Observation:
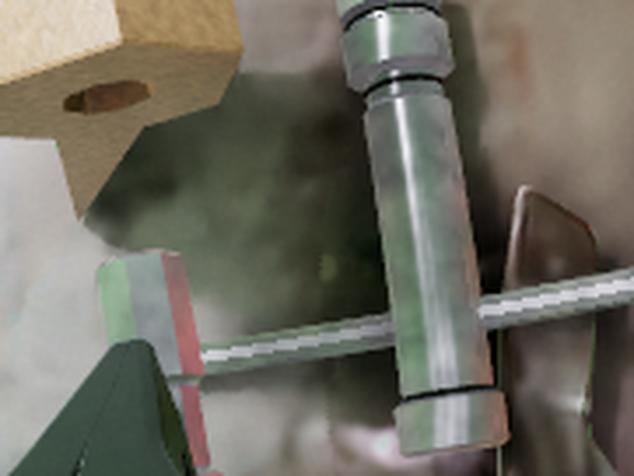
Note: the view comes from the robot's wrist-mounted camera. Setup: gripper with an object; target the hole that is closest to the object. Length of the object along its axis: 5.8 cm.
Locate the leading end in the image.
(137,262)

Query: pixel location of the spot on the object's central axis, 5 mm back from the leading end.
(143,298)

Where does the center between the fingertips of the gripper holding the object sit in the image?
(143,377)

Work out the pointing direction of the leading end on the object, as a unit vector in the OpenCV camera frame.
[-0.14, -0.91, 0.38]

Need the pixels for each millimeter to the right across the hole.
7.1

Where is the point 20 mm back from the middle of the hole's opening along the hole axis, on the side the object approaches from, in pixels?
(133,235)

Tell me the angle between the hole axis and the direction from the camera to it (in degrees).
72 deg

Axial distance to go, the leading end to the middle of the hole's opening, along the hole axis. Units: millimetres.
24.5 mm

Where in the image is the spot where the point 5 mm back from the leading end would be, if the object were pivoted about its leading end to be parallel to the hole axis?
(143,298)

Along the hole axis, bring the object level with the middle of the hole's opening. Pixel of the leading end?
(105,89)

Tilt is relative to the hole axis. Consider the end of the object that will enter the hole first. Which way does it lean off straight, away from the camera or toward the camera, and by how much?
Away from the camera, 4°

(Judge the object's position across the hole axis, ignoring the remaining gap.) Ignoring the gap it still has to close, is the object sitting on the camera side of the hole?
Yes

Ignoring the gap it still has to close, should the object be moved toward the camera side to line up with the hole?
No
